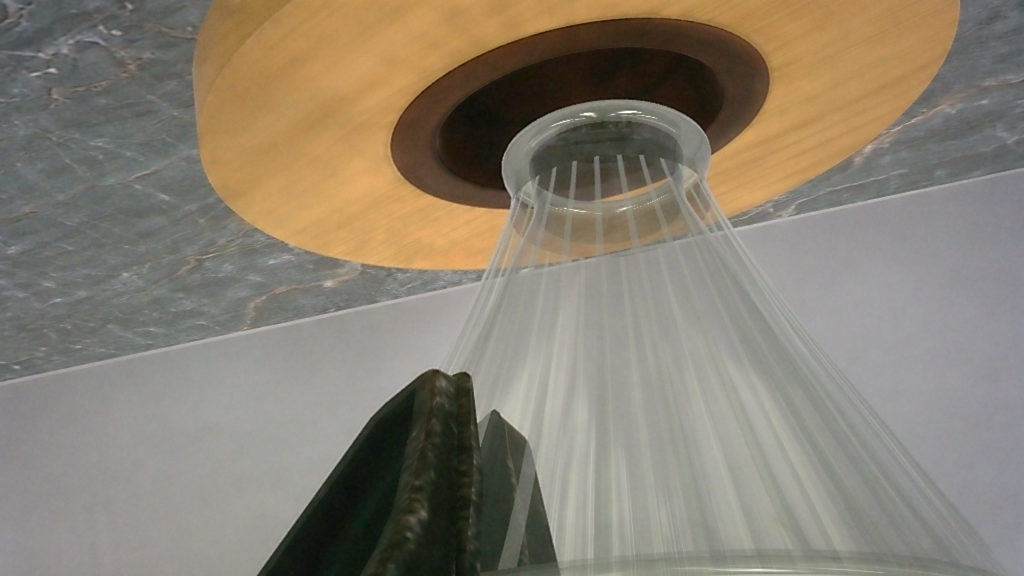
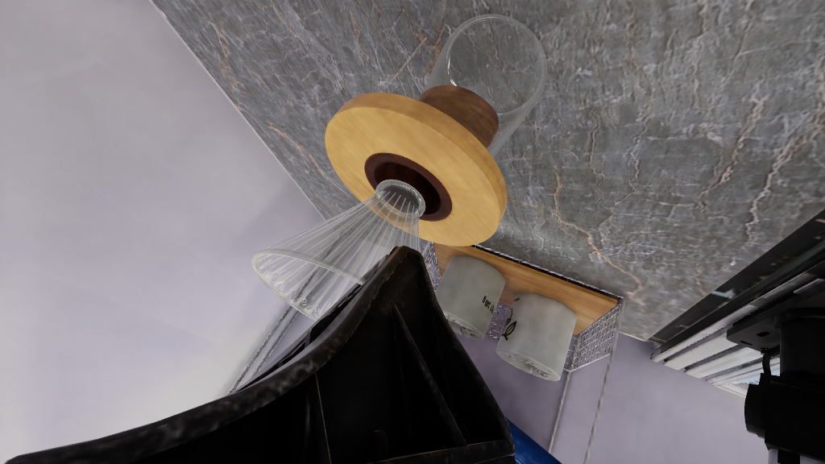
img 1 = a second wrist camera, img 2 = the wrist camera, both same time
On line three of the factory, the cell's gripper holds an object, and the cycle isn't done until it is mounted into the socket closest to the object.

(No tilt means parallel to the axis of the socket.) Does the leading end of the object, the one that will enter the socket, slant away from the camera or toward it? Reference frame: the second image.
away

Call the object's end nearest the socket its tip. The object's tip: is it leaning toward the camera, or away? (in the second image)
away

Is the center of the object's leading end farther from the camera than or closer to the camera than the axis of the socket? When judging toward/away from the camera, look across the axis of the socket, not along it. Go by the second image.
farther

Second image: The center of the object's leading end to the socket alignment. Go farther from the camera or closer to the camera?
closer

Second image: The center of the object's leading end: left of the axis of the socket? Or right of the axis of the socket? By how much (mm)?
left, 0.2 mm

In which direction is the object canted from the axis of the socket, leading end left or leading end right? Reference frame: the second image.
left

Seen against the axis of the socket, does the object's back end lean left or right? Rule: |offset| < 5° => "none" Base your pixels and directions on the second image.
none
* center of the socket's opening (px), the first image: [580, 127]
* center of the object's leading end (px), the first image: [605, 157]
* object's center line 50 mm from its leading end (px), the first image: [632, 451]
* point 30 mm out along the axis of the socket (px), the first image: [616, 300]
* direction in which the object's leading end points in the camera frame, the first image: [-0.04, -0.89, 0.46]
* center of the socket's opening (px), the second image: [406, 190]
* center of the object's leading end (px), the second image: [401, 198]
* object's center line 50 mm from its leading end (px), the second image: [366, 263]
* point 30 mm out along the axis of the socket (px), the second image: [382, 228]
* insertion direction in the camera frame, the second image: [0.46, -0.79, 0.40]
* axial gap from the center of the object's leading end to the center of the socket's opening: 5.1 mm
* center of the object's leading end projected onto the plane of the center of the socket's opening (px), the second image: [404, 192]
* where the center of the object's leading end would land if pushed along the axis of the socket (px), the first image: [599, 130]
